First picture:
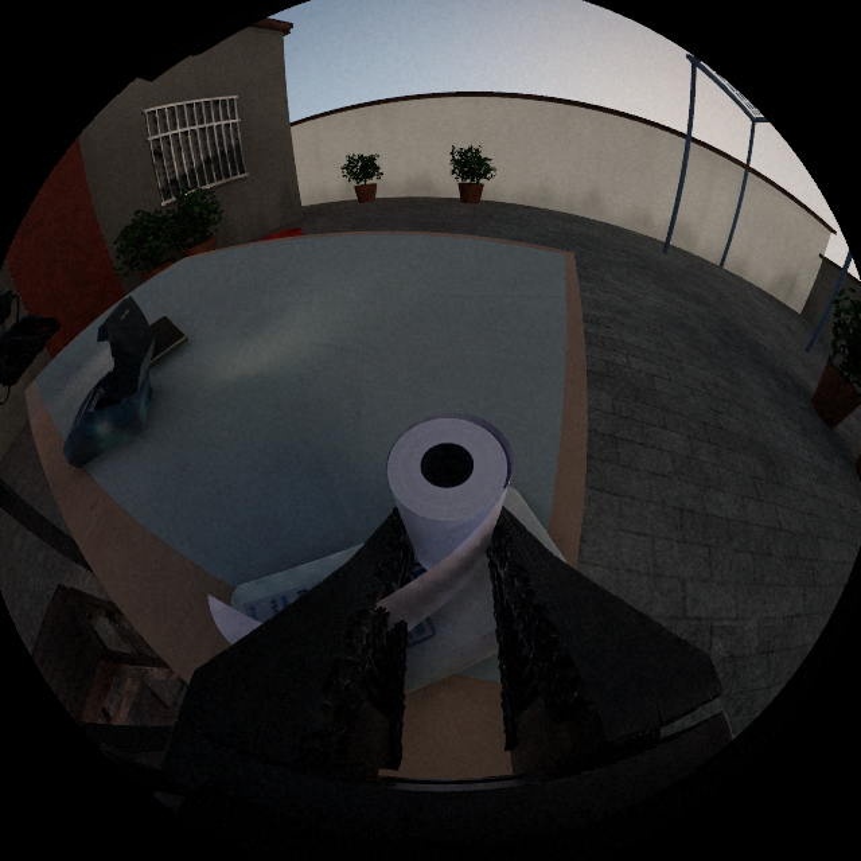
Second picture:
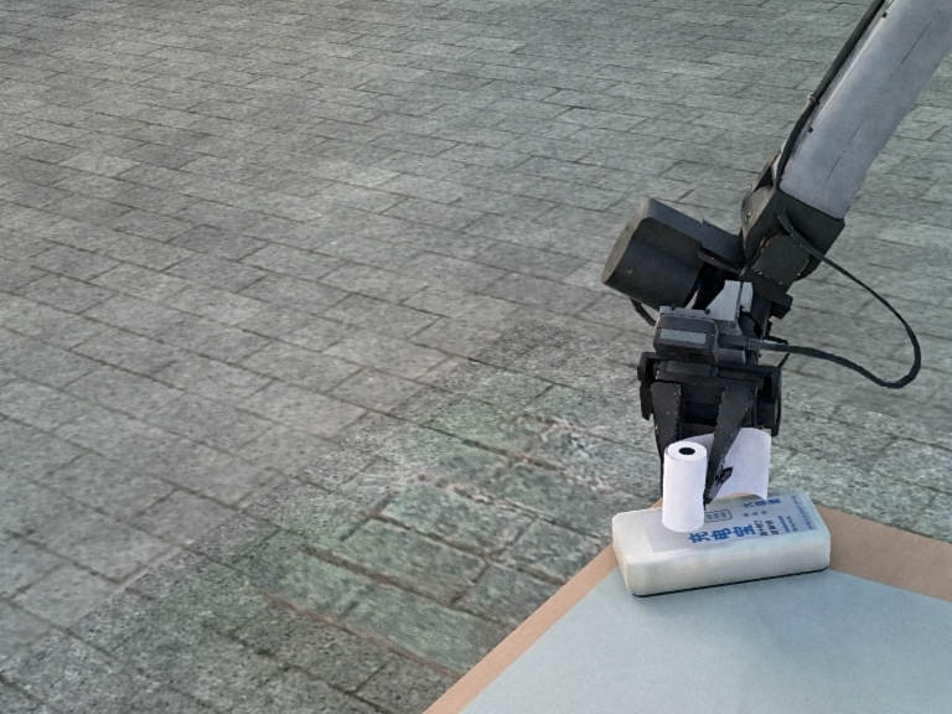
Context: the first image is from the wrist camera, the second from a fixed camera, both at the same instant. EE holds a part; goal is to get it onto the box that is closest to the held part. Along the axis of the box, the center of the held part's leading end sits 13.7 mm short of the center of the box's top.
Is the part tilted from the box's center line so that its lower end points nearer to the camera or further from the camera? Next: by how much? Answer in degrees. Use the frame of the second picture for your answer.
2° nearer
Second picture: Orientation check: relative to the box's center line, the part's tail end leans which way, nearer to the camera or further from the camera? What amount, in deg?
2° further
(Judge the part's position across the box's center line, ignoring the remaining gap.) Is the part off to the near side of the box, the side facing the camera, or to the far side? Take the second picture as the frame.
near
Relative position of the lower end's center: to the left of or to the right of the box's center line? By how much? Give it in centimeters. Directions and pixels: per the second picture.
0.53 cm left
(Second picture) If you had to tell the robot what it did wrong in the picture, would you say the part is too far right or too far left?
I'd say it's too far left.
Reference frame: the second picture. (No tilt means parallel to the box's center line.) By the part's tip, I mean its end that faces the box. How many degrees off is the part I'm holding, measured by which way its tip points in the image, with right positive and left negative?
-3°
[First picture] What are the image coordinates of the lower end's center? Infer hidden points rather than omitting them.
[406, 594]
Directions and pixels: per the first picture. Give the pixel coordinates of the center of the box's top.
[397, 608]
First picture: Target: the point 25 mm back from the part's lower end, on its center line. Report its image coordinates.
[394, 581]
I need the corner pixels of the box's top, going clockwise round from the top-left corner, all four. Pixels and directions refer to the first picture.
[227, 587], [510, 480], [587, 592], [264, 727]
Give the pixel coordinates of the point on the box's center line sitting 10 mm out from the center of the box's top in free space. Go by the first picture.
[394, 604]
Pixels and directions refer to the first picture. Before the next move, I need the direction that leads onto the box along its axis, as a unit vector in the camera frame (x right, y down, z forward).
[0.02, 0.66, 0.75]
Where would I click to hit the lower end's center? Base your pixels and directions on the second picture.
[711, 509]
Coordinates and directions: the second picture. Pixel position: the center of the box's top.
[719, 524]
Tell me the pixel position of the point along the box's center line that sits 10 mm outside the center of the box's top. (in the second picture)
[718, 512]
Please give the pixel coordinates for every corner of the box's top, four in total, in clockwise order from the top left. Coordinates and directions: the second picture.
[611, 512], [803, 486], [832, 536], [629, 564]
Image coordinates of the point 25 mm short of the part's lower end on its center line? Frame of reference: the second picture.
[712, 479]
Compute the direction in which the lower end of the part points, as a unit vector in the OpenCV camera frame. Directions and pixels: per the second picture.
[0.03, 0.90, 0.44]
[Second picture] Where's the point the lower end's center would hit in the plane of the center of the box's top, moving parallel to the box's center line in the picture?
[711, 525]
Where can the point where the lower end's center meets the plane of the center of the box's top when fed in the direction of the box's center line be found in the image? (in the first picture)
[409, 601]
